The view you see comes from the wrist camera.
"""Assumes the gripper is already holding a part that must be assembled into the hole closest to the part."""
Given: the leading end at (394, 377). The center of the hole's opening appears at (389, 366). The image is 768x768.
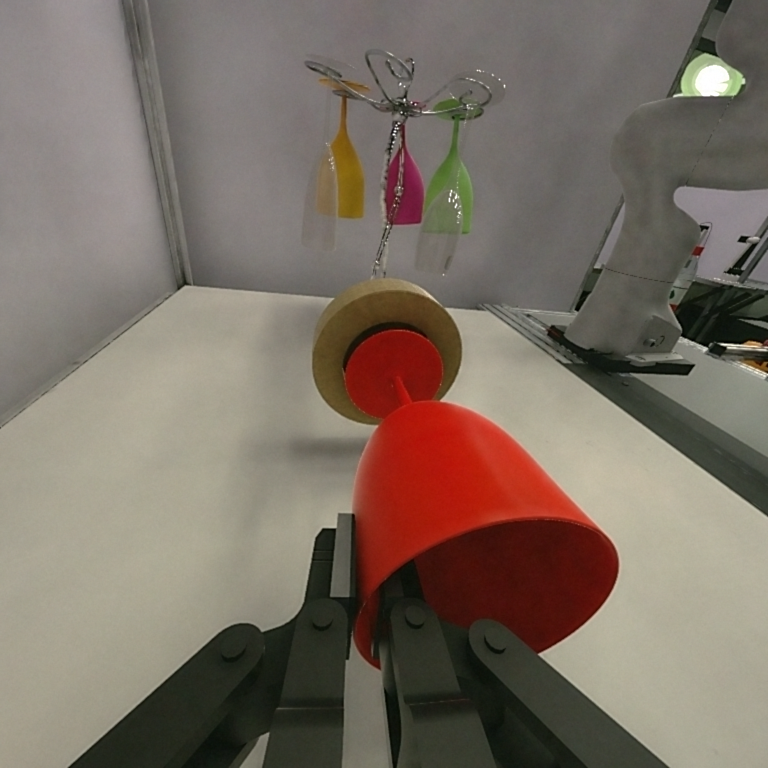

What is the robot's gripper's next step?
Swing the part's tail end 5.4 deg farther from the camera, pivoting on its leading end. Then guide it straight in.

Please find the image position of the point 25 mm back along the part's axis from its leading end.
(400, 392)

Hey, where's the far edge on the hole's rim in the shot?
(403, 401)

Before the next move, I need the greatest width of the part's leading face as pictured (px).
98

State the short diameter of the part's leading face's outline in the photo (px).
87

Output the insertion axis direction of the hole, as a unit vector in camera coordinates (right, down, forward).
[-0.18, -0.53, 0.83]

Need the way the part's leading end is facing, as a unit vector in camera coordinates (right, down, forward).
[-0.15, -0.45, 0.88]

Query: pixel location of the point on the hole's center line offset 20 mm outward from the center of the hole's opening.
(395, 379)

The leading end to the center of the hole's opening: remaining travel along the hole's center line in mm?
16 mm

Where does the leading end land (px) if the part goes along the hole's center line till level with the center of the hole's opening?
(390, 366)

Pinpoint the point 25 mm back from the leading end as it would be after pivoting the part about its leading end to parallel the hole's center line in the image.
(401, 395)

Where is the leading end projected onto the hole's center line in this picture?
(394, 376)
